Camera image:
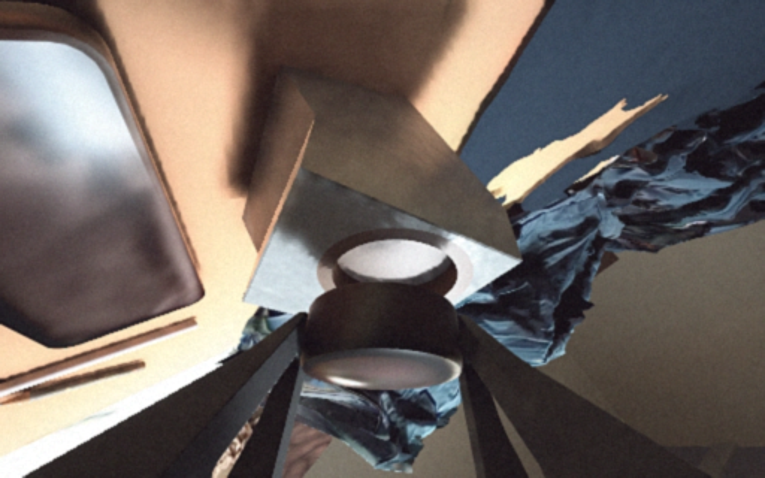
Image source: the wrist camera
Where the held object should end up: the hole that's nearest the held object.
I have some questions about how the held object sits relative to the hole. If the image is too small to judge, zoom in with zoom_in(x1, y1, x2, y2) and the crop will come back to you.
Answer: zoom_in(240, 180, 510, 450)
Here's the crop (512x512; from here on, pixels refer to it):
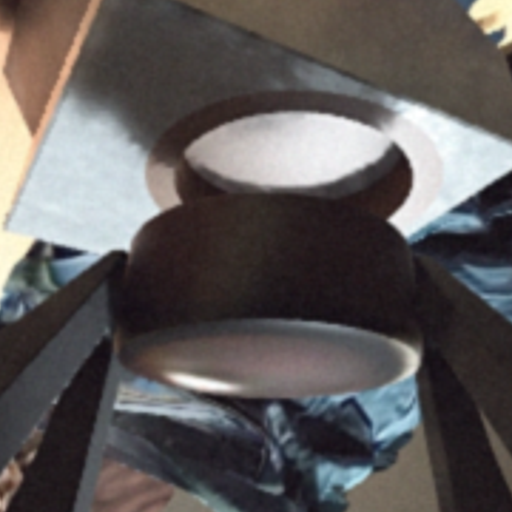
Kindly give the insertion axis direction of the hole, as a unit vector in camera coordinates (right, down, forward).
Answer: [0.01, -0.76, 0.65]
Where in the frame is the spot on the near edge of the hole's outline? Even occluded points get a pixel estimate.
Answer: (294, 112)
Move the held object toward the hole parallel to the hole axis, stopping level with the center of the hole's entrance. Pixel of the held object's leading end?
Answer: (271, 165)
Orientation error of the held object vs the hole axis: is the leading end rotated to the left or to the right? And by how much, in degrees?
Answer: 0 degrees
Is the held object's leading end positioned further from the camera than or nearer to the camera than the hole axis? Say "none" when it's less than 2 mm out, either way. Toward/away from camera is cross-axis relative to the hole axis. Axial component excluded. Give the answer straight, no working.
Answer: nearer
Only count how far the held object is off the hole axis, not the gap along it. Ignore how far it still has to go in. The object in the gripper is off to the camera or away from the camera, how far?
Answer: To the camera, 9.2 mm.
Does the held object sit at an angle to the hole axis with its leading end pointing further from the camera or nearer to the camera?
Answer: nearer
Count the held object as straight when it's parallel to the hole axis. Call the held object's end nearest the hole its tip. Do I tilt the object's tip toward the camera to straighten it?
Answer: No.
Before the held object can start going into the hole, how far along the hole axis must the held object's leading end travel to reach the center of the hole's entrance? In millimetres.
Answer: 22.0 mm
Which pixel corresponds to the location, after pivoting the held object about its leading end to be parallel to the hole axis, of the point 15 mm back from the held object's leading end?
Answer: (269, 335)
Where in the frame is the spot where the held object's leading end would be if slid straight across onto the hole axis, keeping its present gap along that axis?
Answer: (294, 278)
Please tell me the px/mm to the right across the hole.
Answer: 4.3
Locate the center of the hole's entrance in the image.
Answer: (293, 188)
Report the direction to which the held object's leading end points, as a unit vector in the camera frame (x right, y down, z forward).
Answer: [0.02, -0.80, 0.60]
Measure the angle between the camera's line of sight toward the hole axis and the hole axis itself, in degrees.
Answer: 57 degrees
